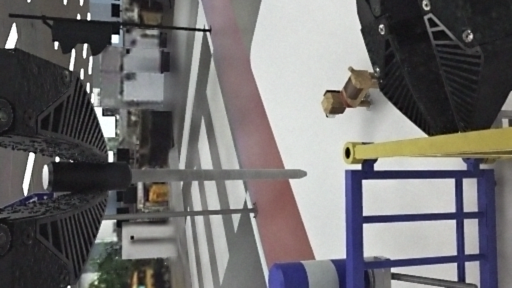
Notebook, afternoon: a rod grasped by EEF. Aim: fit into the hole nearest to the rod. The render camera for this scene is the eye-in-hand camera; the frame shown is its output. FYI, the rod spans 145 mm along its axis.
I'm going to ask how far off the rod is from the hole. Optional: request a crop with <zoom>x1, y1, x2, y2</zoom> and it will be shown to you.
<zoom>240, 100, 390, 250</zoom>
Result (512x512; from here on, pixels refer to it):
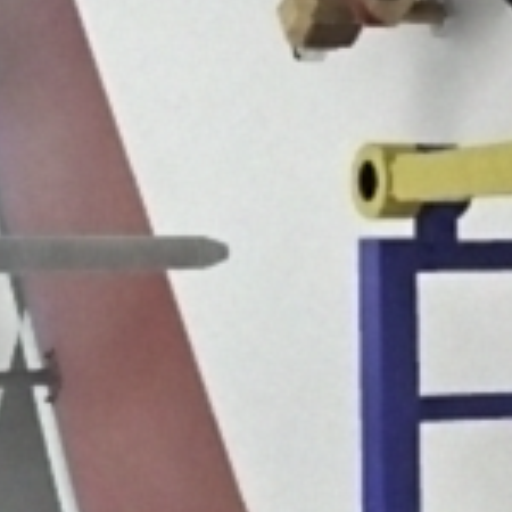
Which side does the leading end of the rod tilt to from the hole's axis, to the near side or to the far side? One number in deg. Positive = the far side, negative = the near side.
20
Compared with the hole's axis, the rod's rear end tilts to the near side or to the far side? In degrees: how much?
20 deg to the near side
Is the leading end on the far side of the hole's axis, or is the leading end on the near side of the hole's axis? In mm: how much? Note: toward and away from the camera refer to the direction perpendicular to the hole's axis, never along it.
2.3 mm to the far side
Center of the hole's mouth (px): [367, 181]
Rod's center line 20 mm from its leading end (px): [135, 253]
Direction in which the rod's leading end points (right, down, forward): [0.80, 0.03, 0.60]
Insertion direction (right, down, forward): [0.96, 0.01, 0.29]
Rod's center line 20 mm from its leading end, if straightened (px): [115, 253]
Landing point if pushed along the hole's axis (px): [362, 251]
